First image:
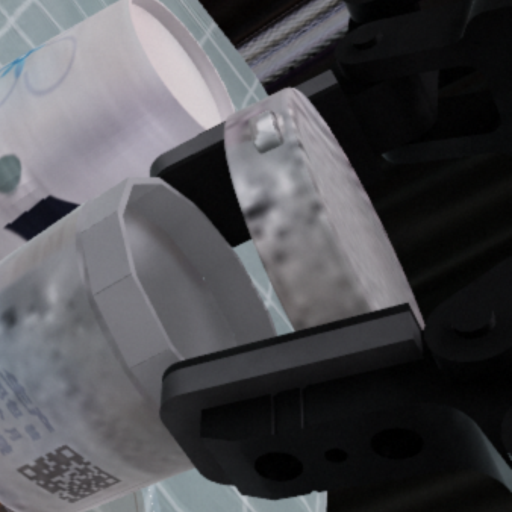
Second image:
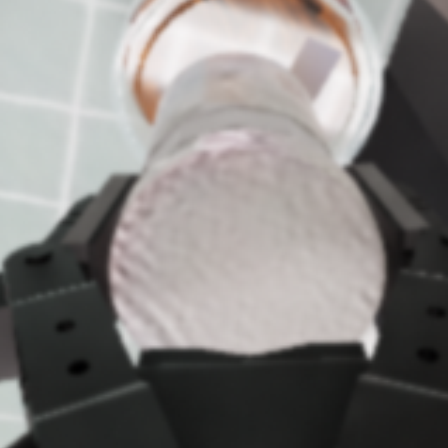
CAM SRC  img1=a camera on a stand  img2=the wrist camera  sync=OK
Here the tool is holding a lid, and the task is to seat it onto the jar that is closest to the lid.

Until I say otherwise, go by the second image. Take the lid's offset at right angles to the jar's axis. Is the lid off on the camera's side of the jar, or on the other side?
the camera's side
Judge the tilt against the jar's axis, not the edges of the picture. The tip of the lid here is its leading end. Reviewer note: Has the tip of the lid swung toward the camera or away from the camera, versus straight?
The tip has swung 8° away from the camera.
